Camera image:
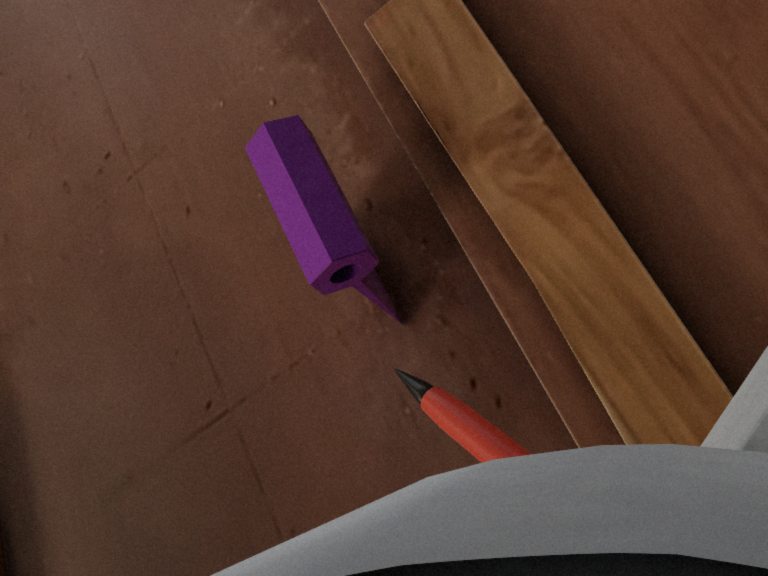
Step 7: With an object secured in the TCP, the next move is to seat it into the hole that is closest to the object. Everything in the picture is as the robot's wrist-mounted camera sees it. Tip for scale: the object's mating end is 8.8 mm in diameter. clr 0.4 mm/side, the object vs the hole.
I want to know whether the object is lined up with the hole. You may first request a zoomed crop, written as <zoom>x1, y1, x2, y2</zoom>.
<zoom>220, 230, 520, 530</zoom>
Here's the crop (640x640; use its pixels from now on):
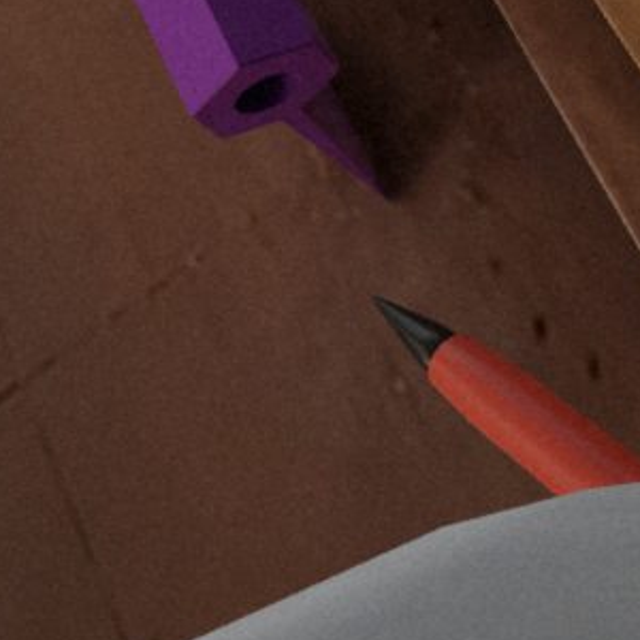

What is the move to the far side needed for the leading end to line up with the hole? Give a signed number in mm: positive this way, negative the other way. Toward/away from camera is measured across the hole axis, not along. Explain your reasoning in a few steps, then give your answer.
Leading end at (373, 297), hole at (267, 93)
Gap along the axis ≈ 31.7 mm
Pushed straight in, it lands at (272, 96)
Its miss has a component of 4.5 px to the far side
Scale that way ≈ 3.02 px/mm
Offset = 4.5 / 3.02 = 1.5 mm
Final answer: -1.5

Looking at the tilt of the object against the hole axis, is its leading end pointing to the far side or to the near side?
Far side

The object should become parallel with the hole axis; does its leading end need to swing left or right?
Right
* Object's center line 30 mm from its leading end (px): (545, 435)
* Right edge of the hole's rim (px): (300, 77)
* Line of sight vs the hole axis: 66°
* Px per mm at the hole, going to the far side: 3.0
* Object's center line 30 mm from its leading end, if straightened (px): (480, 512)
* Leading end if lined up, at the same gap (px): (369, 296)
